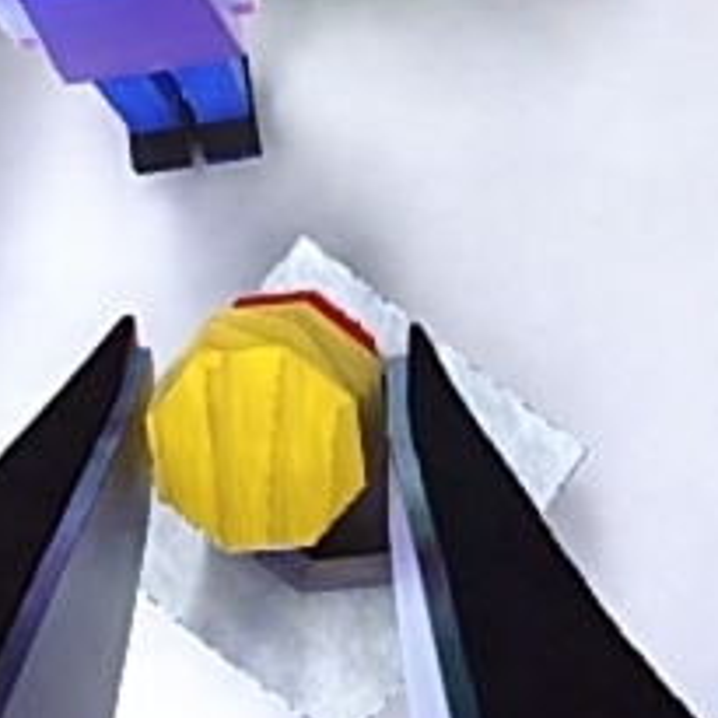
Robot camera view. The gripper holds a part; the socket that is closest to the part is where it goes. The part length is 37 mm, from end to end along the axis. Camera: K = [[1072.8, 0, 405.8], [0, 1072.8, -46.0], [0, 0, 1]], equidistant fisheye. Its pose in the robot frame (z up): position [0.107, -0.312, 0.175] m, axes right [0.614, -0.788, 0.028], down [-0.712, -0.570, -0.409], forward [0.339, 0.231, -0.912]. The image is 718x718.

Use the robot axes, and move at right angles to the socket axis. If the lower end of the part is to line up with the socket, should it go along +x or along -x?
-x
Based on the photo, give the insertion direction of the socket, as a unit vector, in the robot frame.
[0.00, 0.00, -1.00]
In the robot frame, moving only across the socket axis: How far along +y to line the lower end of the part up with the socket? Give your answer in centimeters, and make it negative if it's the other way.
-1.15
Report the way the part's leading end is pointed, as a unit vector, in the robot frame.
[0.16, 0.12, -0.98]
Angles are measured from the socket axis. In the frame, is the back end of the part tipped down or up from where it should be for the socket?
down
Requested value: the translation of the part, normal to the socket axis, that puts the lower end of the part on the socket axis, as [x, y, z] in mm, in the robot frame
[-5.7, -11.5, 0.0]
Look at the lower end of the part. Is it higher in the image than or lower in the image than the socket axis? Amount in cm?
Higher, 1.15 cm
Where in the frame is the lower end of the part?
[289, 378]
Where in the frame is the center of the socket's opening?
[337, 472]
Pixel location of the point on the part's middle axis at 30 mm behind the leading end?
[263, 434]
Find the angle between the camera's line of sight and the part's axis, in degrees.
11°
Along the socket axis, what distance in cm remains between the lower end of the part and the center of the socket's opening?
Can't tell exactly from nearly end-on: probably 0.30 to 1.70 cm. A side view would help.
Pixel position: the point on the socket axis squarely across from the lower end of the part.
[336, 474]
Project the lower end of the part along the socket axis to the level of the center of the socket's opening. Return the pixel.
[292, 379]
